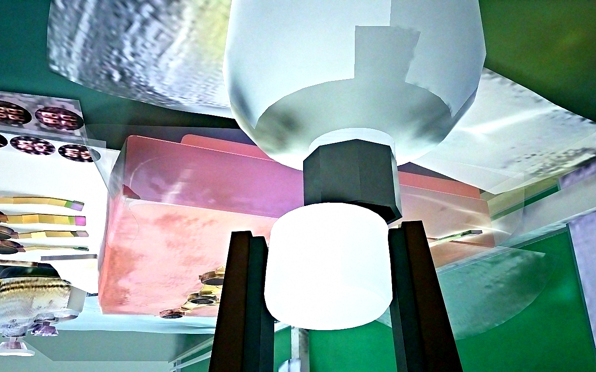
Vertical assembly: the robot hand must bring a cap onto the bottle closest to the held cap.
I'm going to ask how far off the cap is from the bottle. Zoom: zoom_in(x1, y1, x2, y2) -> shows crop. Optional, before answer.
zoom_in(220, 152, 440, 372)
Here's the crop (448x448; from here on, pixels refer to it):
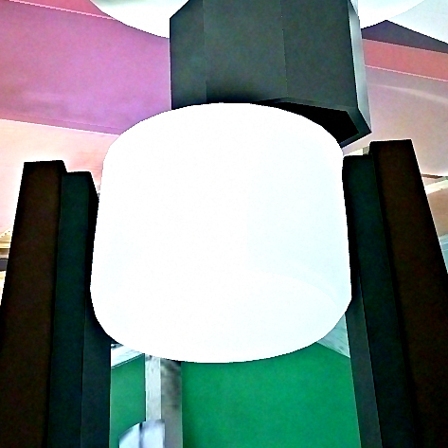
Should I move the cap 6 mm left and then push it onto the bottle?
Not yet. That move goes the wrong way. Tilt the cap's back end 14 deg away from the camera, pivoting on its leading end. Move the cap 6 mm right. Then push it straight on.
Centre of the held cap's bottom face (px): (222, 170)
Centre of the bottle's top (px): (273, 133)
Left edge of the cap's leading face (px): (103, 175)
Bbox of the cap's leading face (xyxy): [103, 103, 343, 225]
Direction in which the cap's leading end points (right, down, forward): [0.00, -0.81, 0.59]
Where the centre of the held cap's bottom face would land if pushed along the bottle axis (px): (221, 136)
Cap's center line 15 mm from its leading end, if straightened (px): (228, 299)
